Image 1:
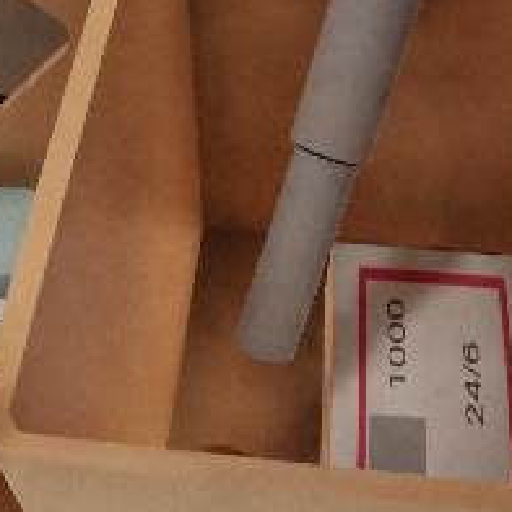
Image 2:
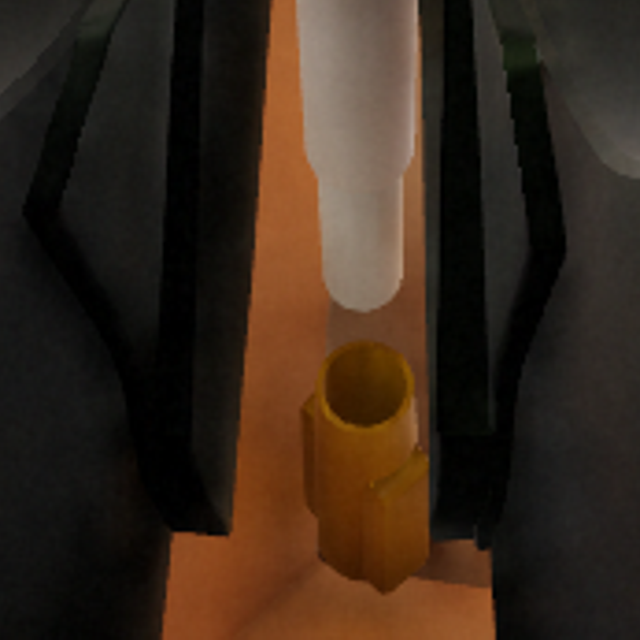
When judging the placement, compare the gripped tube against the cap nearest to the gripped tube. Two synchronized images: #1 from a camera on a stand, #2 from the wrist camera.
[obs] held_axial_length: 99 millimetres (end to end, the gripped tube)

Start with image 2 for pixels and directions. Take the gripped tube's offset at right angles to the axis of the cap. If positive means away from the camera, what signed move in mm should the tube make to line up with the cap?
-3 mm
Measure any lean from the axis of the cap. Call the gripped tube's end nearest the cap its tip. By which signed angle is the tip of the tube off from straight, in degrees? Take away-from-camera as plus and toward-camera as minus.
+9°
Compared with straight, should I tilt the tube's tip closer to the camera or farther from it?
Closer to the camera.
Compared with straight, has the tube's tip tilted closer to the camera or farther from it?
Farther from the camera.
